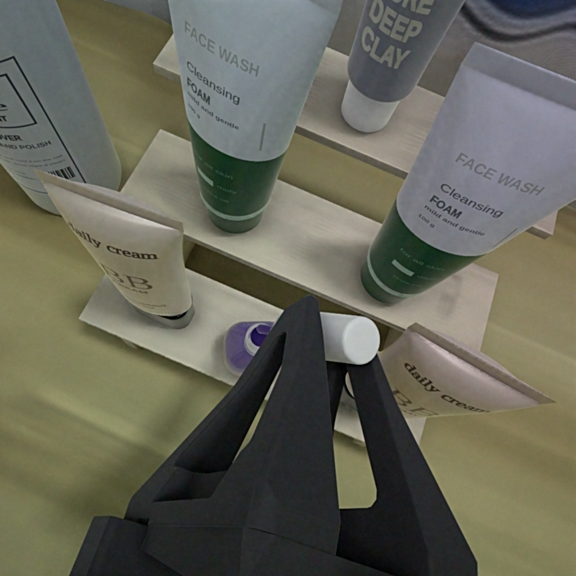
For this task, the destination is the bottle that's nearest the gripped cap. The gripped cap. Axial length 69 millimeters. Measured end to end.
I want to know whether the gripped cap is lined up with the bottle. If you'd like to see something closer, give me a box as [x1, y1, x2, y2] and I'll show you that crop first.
[210, 290, 310, 390]
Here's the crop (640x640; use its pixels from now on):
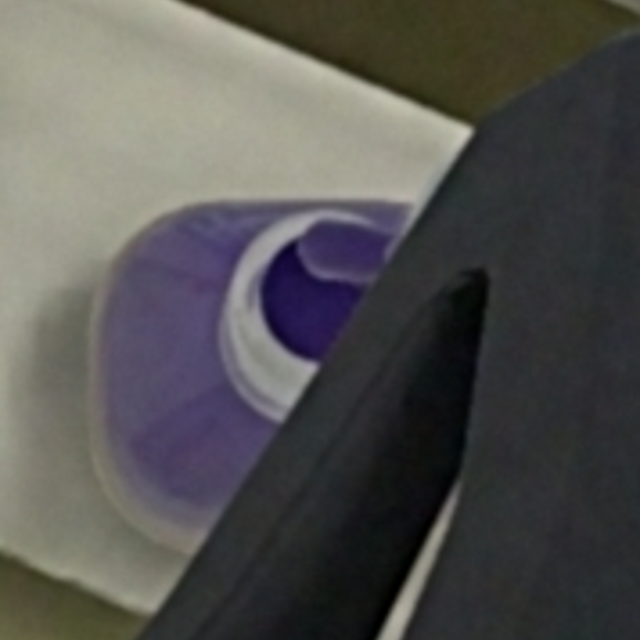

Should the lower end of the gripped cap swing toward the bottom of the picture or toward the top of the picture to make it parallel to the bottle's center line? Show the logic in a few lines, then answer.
Lower end at (317, 246)
10 mm back along its center line: (386, 254)
If it were straight, that would be at (328, 211)
The difference has a component of 37.6 px toward the bottom of the picture
At about 15.41 px/mm, that's 37.6 / 15.41 = 2.4 mm
Its rear end leans asin(2.4 / 10) = 14° that way, so its lower end points toward the top of the picture
=> Down

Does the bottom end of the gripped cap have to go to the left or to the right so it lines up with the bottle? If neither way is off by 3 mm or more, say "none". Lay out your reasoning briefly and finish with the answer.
Lower end at (317, 246), bottle at (327, 296)
Gap along the axis ≈ 2.7 mm
Pushed straight in, it lands at (314, 255)
Its miss has a component of 13.4 px to the left
Scale that way ≈ 14.74 px/mm
Offset = 13.4 / 14.74 = 0.9 mm
=> none

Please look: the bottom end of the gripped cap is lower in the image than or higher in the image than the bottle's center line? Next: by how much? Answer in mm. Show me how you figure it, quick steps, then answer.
Lower end at (317, 246), bottle at (327, 296)
Gap along the axis ≈ 2.7 mm
Pushed straight in, it lands at (314, 255)
Its miss has a component of 40.5 px toward the top of the picture
Scale that way ≈ 14.57 px/mm
Offset = 40.5 / 14.57 = 2.8 mm
=> 2.8 mm higher

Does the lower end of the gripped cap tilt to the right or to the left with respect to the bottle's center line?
Left

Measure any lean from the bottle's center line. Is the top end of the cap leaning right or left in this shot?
Right.
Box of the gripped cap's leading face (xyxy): [291, 216, 343, 275]
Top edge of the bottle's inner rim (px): (328, 230)
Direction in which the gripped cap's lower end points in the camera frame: [-0.50, 0.03, 0.87]
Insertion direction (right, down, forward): [-0.13, 0.31, 0.94]
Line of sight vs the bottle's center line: 12°
